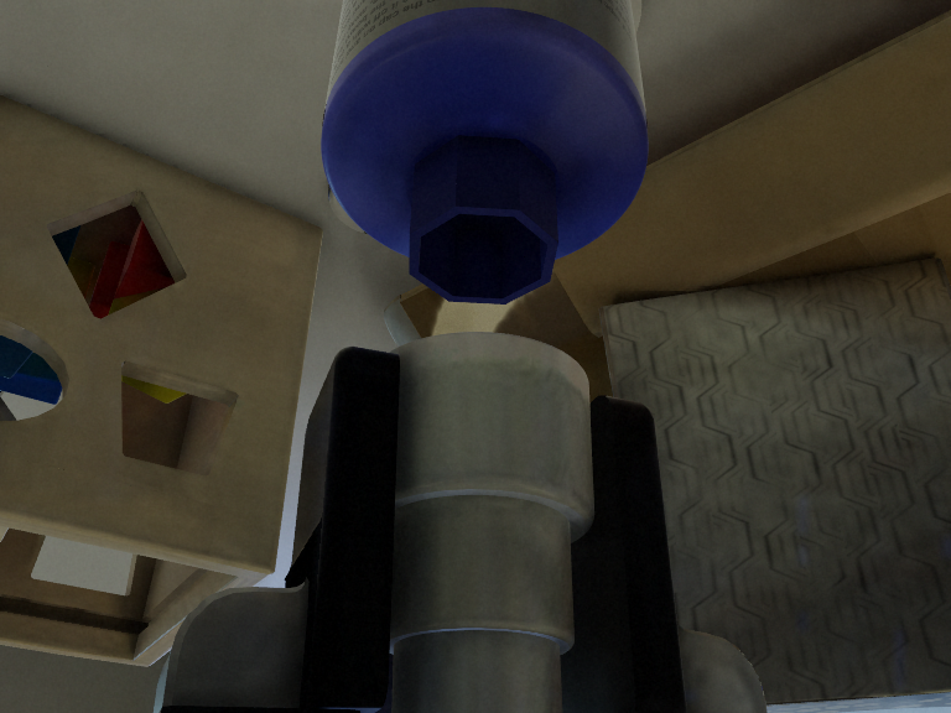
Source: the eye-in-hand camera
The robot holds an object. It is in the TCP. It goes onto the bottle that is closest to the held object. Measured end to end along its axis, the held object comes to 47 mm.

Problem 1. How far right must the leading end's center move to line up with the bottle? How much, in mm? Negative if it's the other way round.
+0.3
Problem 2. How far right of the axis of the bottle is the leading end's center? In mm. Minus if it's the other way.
-0.3
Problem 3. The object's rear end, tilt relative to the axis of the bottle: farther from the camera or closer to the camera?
Farther
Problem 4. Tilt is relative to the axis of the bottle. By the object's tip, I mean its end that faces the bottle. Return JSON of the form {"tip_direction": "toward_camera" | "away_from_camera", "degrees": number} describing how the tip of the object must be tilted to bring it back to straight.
{"tip_direction": "away_from_camera", "degrees": 4.3}
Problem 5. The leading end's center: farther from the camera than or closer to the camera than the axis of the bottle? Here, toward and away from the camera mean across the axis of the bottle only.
Closer
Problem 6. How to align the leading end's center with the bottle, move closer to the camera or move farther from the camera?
Farther
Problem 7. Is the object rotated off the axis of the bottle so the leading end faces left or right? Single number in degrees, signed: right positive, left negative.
-0.7
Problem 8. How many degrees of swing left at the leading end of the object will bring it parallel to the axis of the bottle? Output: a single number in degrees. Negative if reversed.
-0.7
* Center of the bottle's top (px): (481, 259)
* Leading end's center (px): (476, 387)
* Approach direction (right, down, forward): [0.02, -0.83, 0.55]
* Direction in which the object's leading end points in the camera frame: [0.01, -0.87, 0.49]
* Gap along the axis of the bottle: 24.7 mm
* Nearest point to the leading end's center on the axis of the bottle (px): (478, 408)
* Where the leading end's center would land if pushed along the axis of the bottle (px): (479, 235)
